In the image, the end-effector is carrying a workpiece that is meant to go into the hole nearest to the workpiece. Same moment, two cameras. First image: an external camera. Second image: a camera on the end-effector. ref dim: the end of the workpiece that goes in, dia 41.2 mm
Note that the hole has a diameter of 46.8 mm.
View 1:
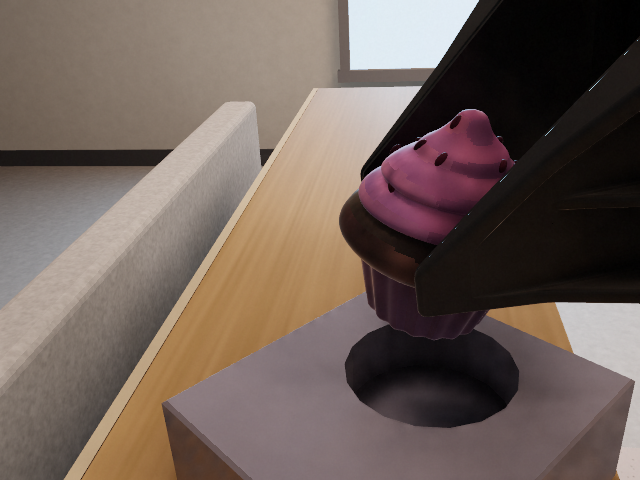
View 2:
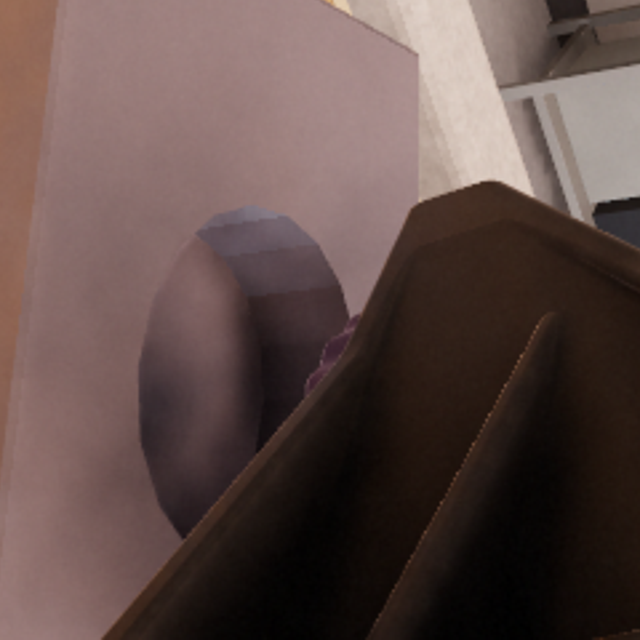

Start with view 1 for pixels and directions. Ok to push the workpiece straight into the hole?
No. Tilt the workpiece's rear end 10° to the left and 2° away from the viewer, pivoting on its leading end. Shift the workpiece 2.6 mm to the right and 10.3 mm toward the viewer. Then slide it straight in.
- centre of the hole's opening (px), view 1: [430, 367]
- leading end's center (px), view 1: [422, 305]
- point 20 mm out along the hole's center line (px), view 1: [432, 304]
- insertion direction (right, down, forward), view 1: [0.05, 0.90, 0.44]
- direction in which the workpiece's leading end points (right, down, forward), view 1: [-0.12, 0.86, 0.50]
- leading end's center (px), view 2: [378, 429]
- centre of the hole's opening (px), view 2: [261, 382]
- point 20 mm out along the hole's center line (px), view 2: [391, 369]
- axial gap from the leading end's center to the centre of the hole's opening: 13.0 mm
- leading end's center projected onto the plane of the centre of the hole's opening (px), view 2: [297, 435]
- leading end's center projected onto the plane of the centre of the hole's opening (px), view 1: [421, 344]
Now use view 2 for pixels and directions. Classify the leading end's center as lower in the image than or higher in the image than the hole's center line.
lower
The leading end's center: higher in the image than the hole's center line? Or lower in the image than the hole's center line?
lower
